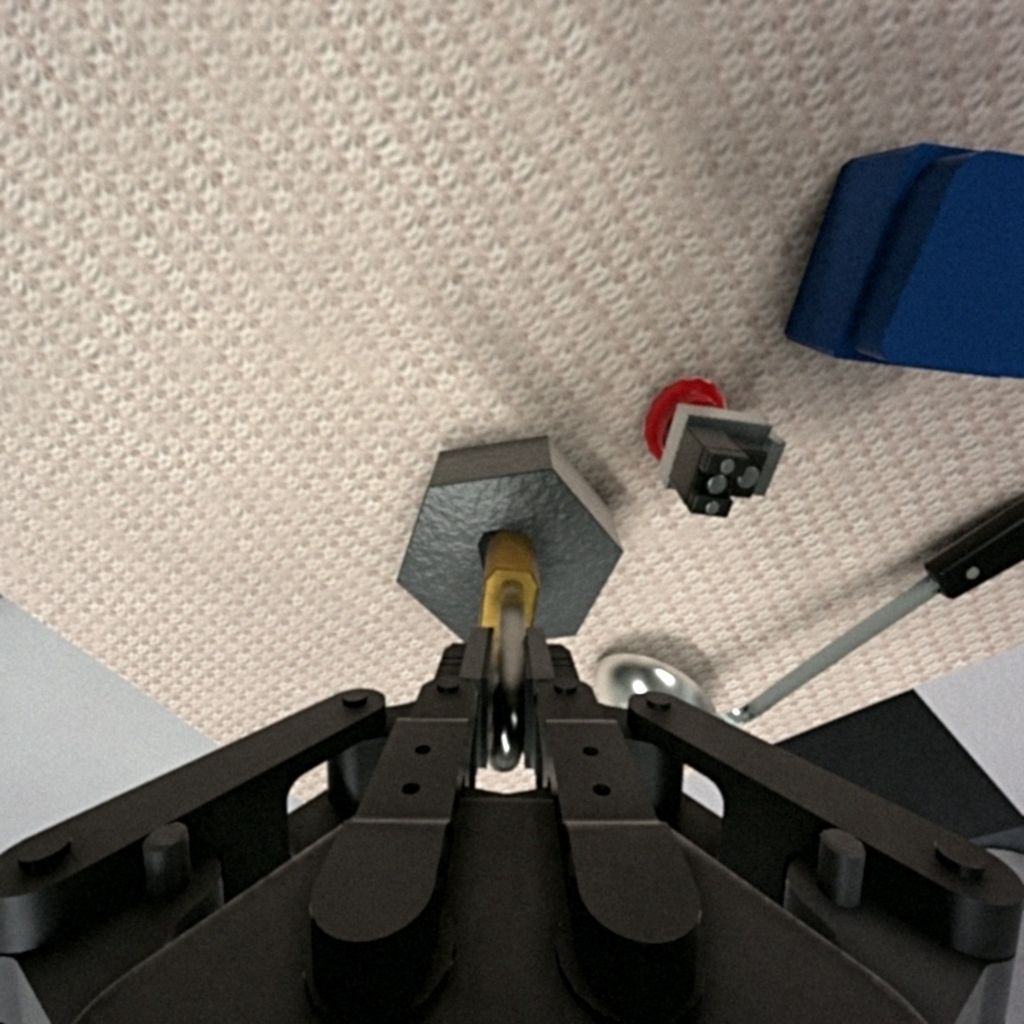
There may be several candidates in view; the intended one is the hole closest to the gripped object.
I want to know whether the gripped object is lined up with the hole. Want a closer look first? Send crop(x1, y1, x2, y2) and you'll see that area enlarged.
crop(280, 420, 800, 940)
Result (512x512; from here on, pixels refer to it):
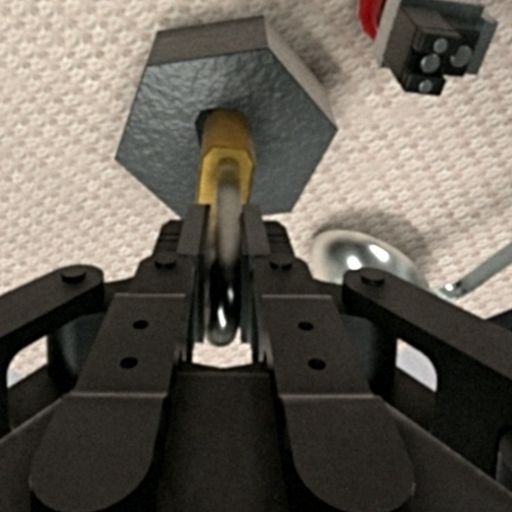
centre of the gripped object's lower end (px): (224, 150)
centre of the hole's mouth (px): (224, 145)
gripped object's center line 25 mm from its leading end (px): (224, 183)
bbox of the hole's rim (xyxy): [194, 106, 252, 181]
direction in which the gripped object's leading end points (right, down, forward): [-0.01, -0.35, 0.94]
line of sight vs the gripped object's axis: 27.2°
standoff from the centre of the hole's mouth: 8.1 mm
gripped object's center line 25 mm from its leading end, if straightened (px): (223, 191)
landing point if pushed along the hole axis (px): (224, 139)

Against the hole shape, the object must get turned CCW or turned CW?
CCW

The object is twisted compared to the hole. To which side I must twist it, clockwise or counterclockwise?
Counterclockwise

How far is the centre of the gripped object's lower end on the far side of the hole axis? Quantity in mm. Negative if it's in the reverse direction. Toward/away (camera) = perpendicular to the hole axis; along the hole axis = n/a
-3.1

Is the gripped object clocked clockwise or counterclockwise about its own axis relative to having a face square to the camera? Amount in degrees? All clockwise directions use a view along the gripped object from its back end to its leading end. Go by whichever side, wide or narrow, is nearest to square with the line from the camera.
7.4° clockwise

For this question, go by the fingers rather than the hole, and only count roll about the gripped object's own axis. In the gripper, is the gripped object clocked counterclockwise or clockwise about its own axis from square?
clockwise

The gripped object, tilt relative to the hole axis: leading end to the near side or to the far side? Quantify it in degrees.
8.0° to the far side

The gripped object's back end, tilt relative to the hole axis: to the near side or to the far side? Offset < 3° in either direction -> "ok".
near side
